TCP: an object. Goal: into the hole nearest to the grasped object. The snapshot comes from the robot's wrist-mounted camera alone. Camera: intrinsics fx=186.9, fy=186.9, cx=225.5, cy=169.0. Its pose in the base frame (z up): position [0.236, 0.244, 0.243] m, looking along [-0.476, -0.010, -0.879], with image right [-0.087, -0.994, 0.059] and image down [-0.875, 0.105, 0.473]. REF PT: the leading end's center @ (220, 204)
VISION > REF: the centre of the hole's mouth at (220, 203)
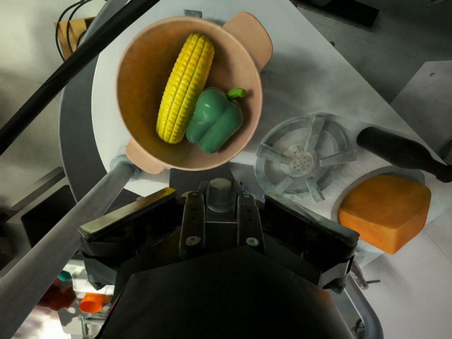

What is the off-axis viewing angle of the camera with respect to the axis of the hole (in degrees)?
51.5

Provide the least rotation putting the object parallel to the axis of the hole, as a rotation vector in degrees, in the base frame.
[0, -1, 3]

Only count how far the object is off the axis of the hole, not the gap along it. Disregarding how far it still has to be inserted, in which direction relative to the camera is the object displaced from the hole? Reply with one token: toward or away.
toward

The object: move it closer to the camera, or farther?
Farther

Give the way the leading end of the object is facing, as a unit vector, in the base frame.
[-0.99, 0.11, 0.01]

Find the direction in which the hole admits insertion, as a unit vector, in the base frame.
[-1.00, 0.05, 0.00]

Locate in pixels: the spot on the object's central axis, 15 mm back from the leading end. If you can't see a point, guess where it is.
(220, 191)

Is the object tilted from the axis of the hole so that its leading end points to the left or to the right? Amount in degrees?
3.2° left

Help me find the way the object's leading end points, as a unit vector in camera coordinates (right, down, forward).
[-0.02, 0.89, 0.46]

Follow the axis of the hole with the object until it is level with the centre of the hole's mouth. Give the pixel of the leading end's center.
(220, 206)
